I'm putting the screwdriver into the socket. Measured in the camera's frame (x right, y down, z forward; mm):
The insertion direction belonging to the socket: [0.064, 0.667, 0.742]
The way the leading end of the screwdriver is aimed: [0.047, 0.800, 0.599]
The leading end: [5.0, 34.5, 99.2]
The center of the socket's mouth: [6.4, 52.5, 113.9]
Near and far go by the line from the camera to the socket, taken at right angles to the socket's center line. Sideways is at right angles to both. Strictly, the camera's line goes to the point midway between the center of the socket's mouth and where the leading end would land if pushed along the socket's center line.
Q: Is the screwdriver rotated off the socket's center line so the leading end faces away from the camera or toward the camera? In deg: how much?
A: 11 degrees toward
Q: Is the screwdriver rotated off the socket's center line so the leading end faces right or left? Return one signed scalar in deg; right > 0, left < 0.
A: -1
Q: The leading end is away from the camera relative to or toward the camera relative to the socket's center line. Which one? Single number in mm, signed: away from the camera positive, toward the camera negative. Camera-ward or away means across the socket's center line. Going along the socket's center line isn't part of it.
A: +3.6
